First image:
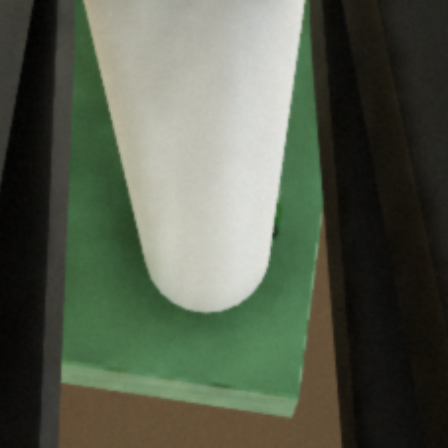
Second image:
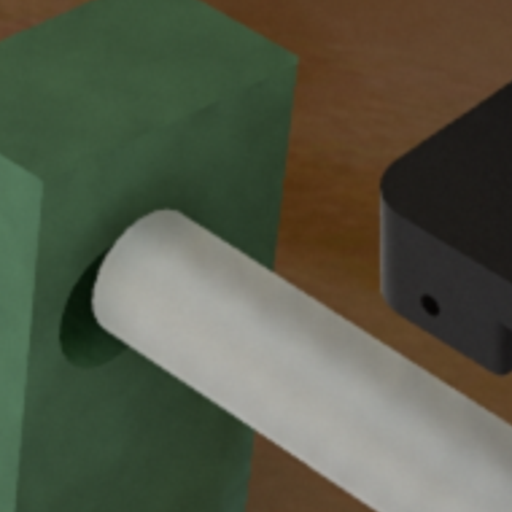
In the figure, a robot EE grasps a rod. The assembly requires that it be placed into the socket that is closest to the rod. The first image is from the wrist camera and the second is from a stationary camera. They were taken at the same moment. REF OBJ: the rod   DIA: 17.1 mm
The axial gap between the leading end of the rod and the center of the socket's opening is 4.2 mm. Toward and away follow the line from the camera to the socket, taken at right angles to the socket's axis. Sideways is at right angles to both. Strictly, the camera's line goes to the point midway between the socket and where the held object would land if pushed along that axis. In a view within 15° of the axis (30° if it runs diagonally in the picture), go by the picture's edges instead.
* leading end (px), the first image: (207, 249)
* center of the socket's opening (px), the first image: (218, 207)
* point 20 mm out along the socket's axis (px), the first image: (216, 170)
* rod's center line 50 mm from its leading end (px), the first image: (202, 140)
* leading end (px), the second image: (142, 271)
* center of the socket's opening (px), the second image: (111, 303)
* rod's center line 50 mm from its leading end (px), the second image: (439, 465)
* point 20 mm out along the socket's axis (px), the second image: (226, 375)
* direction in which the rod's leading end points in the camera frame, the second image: [-0.69, -0.44, 0.58]
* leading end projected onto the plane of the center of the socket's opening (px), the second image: (118, 256)
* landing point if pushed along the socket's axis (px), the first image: (207, 255)

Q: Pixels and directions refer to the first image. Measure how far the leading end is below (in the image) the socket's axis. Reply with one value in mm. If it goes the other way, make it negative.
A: +6.8

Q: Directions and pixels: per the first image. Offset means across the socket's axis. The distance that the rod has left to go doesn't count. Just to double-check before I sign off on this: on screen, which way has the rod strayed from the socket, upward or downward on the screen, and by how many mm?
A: Downward, 6.8 mm

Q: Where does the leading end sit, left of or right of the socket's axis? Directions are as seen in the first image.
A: left

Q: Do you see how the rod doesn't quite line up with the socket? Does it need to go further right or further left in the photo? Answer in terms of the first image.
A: It needs to go further right.

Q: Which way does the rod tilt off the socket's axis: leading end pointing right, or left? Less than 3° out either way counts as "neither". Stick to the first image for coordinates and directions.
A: neither

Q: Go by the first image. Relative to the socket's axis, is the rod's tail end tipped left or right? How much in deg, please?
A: right, 1°

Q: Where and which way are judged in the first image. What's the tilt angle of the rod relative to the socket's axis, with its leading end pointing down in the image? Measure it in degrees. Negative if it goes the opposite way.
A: +1

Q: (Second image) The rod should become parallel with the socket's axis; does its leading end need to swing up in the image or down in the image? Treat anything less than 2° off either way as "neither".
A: neither
